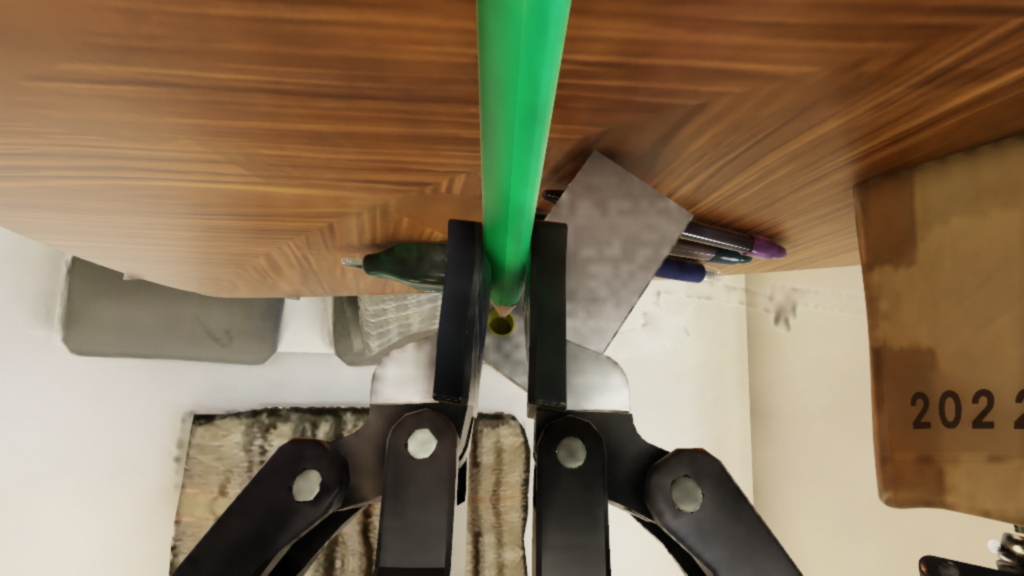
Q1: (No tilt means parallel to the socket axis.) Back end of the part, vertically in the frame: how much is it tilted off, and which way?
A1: 9°, up
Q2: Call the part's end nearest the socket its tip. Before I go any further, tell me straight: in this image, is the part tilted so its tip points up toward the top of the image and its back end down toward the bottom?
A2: No
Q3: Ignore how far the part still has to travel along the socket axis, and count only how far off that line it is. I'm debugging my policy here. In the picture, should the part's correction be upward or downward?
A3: Downward
